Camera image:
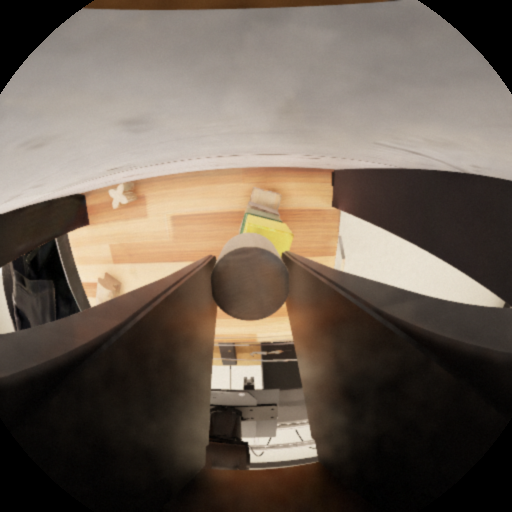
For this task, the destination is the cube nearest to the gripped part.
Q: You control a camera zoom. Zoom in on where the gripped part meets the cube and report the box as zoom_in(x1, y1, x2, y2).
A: zoom_in(180, 170, 320, 310)
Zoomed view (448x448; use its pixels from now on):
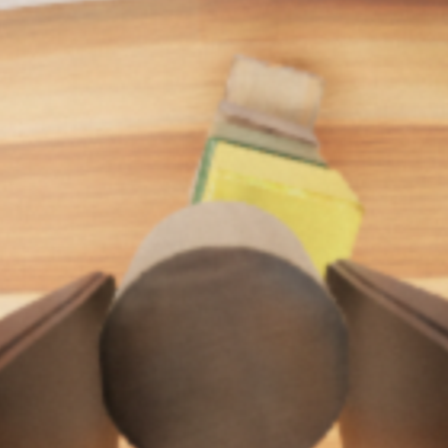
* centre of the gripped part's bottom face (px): [221, 293]
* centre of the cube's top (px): [270, 261]
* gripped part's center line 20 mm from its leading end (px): [223, 340]
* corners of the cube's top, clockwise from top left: [213, 167], [367, 206], [321, 346], [178, 314]
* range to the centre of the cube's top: 12.3 cm
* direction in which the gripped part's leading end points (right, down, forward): [-0.04, -0.26, 0.96]
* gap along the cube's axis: 23.6 mm
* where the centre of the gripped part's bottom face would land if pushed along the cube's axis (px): [222, 243]
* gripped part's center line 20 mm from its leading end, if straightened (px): [220, 356]
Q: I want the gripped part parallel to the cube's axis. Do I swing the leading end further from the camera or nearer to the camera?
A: nearer
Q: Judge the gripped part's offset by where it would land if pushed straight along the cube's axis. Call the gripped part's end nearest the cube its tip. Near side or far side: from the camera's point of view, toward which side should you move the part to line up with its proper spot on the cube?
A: Far side
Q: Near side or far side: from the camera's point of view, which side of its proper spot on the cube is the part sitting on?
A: Near side
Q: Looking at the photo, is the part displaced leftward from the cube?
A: Yes
